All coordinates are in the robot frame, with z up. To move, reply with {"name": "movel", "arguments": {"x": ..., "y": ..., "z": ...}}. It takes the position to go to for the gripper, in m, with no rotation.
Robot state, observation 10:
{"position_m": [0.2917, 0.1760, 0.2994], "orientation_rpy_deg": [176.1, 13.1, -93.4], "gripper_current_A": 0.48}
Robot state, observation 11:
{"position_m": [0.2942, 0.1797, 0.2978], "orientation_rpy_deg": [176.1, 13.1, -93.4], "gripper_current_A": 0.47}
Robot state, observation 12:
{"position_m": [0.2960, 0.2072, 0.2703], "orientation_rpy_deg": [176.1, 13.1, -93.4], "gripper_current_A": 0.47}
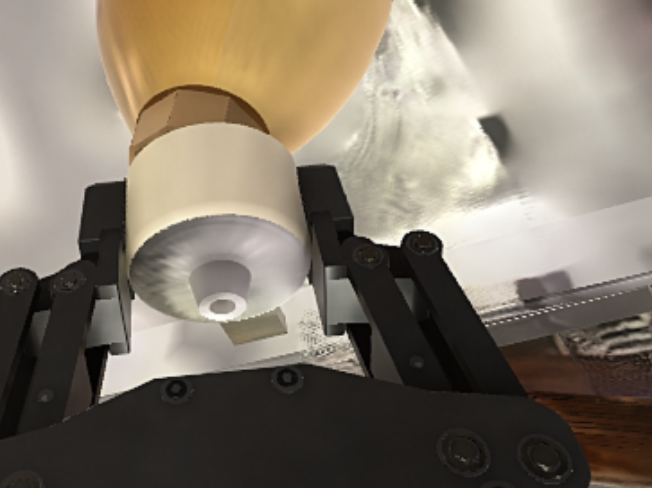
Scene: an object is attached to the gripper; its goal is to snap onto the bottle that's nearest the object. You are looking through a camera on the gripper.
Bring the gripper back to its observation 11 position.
{"name": "movel", "arguments": {"x": 0.2942, "y": 0.1797, "z": 0.2978}}
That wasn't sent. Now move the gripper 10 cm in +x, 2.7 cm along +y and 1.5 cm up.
{"name": "movel", "arguments": {"x": 0.3960, "y": 0.2342, "z": 0.2853}}
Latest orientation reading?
[176.1, 13.1, -93.4]
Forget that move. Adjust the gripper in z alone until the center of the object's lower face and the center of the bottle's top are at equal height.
{"name": "movel", "arguments": {"x": 0.2960, "y": 0.2072, "z": 0.2645}}
